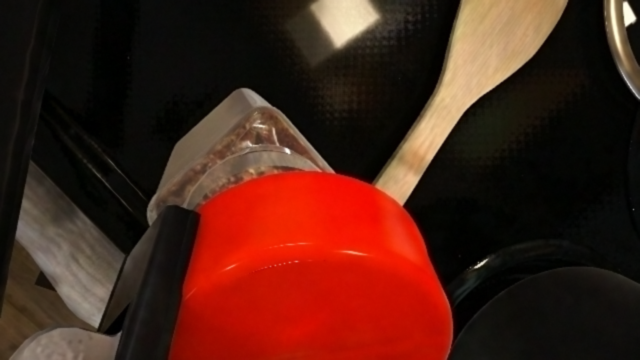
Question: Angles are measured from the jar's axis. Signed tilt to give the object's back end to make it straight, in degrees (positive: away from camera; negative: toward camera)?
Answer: -16°

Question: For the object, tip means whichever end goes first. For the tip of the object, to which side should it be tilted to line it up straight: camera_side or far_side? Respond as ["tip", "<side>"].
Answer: ["tip", "far_side"]

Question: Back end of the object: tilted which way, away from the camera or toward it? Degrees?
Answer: Away from the camera, 16°

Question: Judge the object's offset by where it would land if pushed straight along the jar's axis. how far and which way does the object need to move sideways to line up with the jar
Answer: 4 mm left

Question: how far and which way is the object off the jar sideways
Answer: 4 mm right

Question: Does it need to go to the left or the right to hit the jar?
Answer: left

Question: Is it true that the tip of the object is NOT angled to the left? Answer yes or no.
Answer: yes

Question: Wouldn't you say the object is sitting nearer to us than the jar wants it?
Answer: Yes
